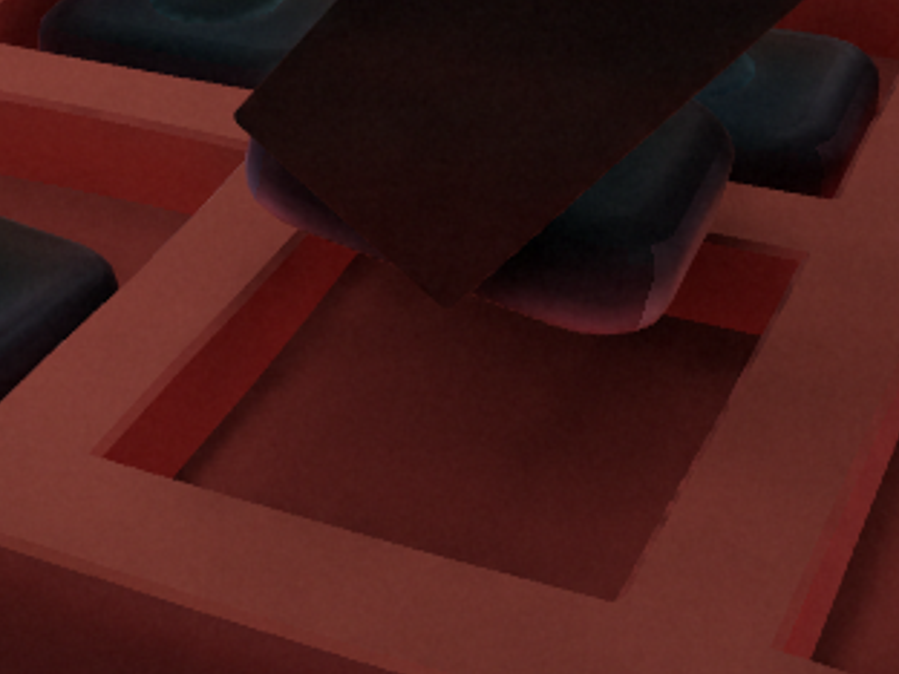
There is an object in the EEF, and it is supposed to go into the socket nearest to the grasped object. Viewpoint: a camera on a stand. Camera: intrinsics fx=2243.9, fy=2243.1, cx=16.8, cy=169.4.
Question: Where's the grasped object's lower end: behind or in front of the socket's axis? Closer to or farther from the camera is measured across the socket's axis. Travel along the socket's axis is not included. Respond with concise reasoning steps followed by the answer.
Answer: Lower end at (478, 197), socket at (469, 350)
Gap along the axis ≈ 10.1 mm
Pushed straight in, it lands at (477, 274)
Its miss has a component of 76.6 px away from the viewer
Scale that way ≈ 4.8 px/mm
Offset = 76.6 / 4.8 = 16.0 mm
Answer: Behind
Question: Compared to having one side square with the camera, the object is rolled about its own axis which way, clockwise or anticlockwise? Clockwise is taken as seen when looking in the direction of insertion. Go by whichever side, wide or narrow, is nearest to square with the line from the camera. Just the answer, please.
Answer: Clockwise
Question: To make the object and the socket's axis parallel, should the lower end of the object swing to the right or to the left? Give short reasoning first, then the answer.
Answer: Lower end at (478, 197)
10 mm back along its center line: (497, 123)
If it were straight, that would be at (480, 119)
The difference has a component of 17.5 px to the right
At about 9.25 px/mm, that's 17.5 / 9.25 = 1.9 mm
Its tail end leans asin(1.9 / 10) = 11° that way, so its lower end points to the left
Answer: Right
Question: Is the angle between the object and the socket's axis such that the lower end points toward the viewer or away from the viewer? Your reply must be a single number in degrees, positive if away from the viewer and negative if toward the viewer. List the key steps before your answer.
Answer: If it were straight, the object would be seen about 60° from end-on
It's seen about 57° from end-on
Its tail end leans 60 - 57 = 3° toward the viewer, so its lower end points away from the viewer
Answer: 3
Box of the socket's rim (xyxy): [97, 165, 808, 604]
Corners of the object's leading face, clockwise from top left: (344, 57), (730, 190), (639, 366), (214, 205)
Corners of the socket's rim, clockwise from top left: (360, 165), (808, 253), (620, 604), (97, 457)
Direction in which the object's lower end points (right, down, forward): [-0.09, 0.82, 0.56]
